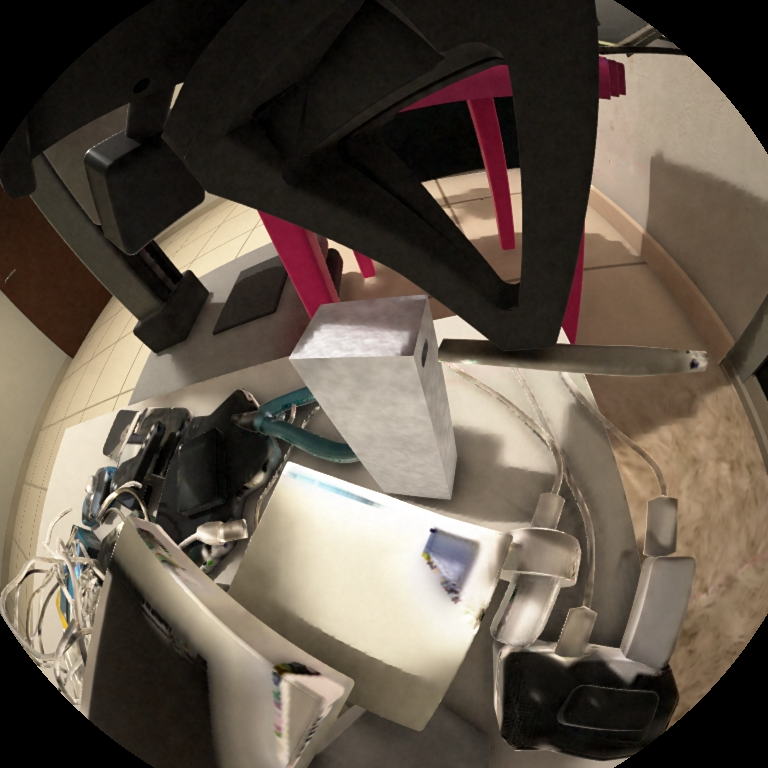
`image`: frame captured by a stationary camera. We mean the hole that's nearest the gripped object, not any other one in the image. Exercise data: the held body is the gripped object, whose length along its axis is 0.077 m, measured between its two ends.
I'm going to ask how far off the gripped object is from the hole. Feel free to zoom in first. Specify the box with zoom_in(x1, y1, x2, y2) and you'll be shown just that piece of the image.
zoom_in(390, 270, 550, 430)
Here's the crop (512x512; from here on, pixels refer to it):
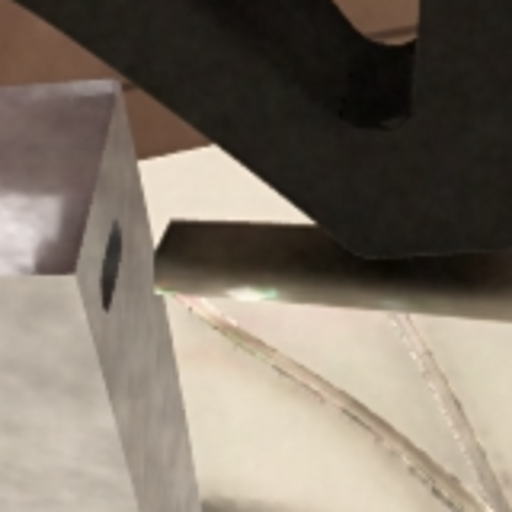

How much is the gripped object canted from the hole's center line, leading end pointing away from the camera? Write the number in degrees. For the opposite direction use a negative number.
4

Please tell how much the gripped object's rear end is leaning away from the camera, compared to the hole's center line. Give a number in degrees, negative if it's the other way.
-4

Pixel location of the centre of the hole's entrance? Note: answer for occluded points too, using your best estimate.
[111, 264]

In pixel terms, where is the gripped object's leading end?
[153, 256]

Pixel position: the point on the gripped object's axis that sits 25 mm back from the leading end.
[459, 263]

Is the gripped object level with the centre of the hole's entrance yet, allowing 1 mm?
No

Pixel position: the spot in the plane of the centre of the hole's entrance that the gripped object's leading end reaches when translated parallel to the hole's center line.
[116, 256]

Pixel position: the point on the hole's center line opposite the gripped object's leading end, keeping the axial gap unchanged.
[149, 264]
